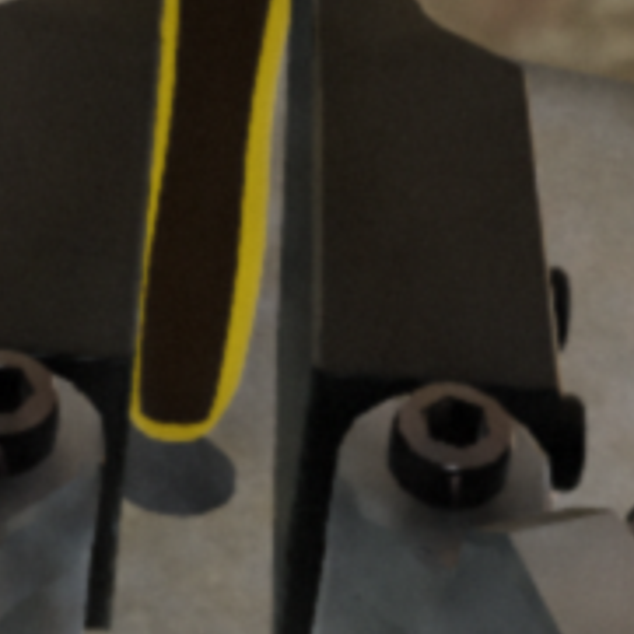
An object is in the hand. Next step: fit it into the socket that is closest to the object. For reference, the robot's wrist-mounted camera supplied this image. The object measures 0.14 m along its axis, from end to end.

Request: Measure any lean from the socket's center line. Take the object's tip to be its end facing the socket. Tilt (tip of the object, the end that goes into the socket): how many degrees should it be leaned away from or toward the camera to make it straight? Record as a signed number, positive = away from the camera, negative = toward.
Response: -9°
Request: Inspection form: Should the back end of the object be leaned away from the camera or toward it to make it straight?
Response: The back end should be leaned 9° away from the camera.
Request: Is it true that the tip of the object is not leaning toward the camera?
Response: Yes
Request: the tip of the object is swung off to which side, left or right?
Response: right
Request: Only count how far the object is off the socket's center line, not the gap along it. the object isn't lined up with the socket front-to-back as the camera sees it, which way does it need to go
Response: forward, toward the camera
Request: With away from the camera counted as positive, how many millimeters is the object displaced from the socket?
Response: 3.4 mm
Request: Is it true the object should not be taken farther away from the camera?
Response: Yes
